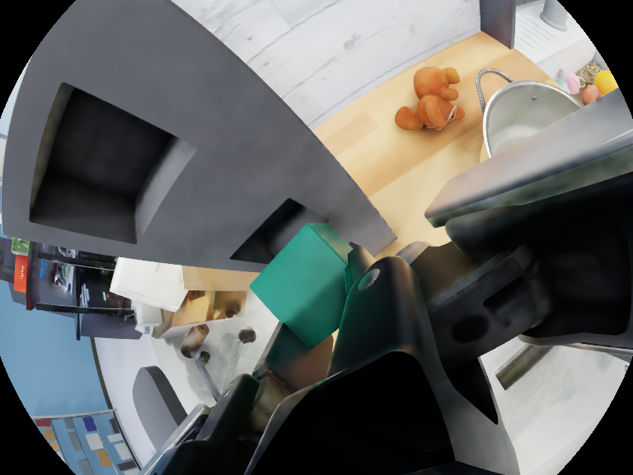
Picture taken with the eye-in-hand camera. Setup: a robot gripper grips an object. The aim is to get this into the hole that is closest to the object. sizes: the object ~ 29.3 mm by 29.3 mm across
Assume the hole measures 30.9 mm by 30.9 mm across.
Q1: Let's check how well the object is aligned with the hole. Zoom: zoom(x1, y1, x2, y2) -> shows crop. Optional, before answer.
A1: zoom(190, 150, 390, 350)
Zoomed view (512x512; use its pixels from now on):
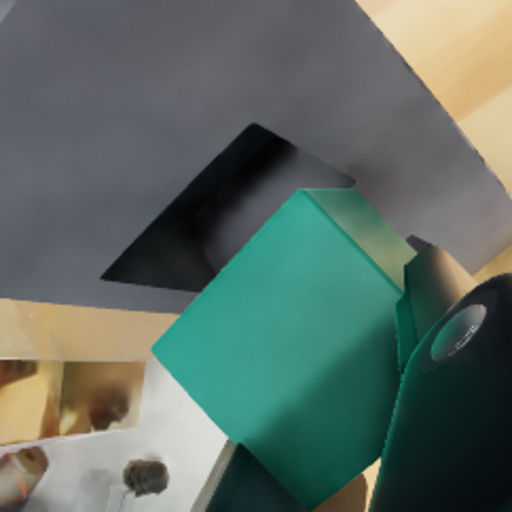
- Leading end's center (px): [259, 260]
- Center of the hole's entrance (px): [237, 226]
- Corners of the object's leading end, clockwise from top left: [299, 185], [352, 186], [234, 308], [146, 350]
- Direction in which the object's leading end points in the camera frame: [-0.69, -0.71, 0.14]
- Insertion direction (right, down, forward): [-0.52, -0.75, 0.41]
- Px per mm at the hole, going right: 6.8
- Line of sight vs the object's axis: 80°
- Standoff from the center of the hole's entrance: 7 mm
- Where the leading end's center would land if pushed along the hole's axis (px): [238, 224]

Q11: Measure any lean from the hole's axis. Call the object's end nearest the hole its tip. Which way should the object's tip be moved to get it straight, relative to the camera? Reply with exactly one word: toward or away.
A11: away

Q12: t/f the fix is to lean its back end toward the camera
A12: true

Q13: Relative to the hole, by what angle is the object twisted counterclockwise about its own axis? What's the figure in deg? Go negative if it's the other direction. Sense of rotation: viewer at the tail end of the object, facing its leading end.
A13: -1

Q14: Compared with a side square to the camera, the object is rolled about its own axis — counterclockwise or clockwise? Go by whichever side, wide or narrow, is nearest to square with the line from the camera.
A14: Counterclockwise

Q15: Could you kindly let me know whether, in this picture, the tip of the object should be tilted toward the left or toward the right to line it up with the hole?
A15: The tip should be tilted toward the right.

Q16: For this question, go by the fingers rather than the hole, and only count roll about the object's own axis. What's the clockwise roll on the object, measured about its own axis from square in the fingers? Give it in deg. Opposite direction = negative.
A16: 1
